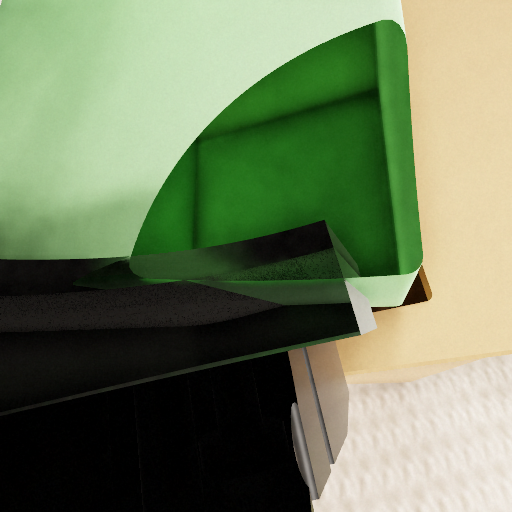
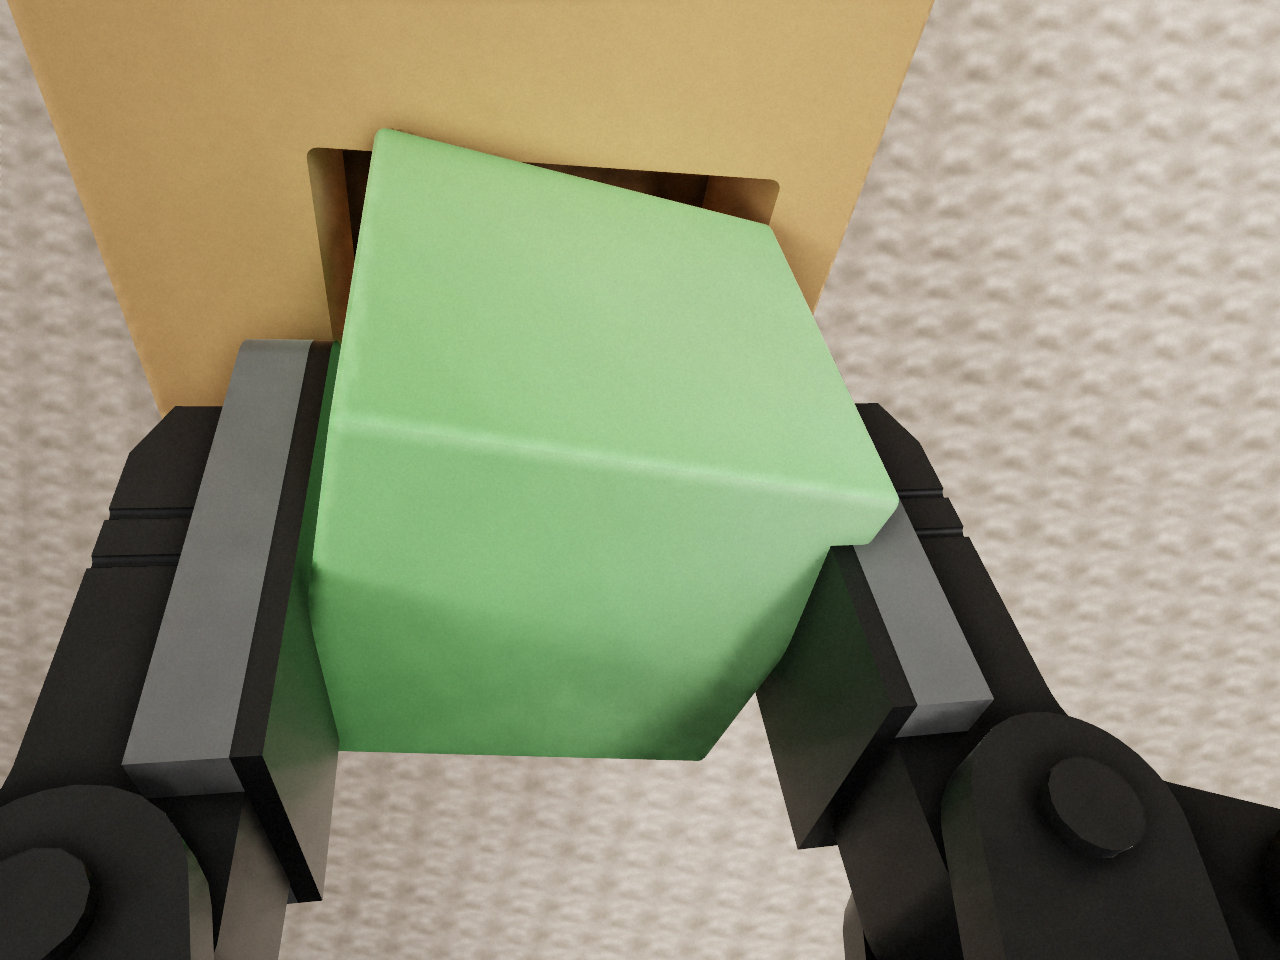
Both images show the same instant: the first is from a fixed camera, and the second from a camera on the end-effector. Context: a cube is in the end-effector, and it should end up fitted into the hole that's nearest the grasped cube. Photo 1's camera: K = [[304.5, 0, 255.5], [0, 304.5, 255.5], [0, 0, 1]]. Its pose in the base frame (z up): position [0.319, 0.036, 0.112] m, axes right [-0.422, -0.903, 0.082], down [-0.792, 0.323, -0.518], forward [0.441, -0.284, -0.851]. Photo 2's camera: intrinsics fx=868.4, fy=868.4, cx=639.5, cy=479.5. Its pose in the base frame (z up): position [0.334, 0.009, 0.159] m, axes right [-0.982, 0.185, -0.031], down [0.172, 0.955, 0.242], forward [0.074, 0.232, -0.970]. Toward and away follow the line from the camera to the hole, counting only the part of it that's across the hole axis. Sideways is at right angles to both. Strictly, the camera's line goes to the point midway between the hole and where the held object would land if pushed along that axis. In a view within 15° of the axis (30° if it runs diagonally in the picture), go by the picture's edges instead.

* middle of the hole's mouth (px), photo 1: [273, 215]
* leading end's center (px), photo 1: [279, 206]
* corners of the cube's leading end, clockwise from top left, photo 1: [197, 141], [378, 89], [403, 306], [190, 312]
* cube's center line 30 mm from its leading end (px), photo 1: [169, 89]
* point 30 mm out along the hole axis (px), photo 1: [147, 128]
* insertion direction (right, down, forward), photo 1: [0.46, 0.18, 0.87]
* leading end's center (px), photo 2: [539, 340]
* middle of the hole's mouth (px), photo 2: [540, 345]
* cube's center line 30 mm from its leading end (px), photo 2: [562, 574]
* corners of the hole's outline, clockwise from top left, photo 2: [304, 146], [782, 180], [692, 473], [352, 474]
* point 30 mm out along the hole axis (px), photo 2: [563, 588]
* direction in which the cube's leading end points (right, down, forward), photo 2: [-0.14, -0.71, 0.69]
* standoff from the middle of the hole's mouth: 1.7 mm
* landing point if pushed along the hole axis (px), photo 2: [538, 328]
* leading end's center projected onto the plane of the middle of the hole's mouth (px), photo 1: [283, 209]
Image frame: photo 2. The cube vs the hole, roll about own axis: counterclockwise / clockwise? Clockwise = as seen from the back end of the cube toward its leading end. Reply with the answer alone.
clockwise
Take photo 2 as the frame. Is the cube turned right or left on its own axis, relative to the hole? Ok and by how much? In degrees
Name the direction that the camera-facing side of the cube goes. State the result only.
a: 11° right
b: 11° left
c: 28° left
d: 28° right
a
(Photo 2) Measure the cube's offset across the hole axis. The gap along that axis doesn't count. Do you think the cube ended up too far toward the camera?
Yes
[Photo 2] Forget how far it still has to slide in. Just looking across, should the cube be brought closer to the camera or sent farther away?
farther away
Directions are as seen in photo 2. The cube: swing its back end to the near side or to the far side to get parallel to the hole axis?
far side
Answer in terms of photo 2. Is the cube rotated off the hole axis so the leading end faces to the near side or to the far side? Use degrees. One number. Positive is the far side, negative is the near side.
4
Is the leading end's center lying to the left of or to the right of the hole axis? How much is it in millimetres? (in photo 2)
left, 0.1 mm
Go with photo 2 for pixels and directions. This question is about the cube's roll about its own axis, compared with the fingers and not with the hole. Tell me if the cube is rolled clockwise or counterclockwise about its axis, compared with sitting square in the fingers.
clockwise
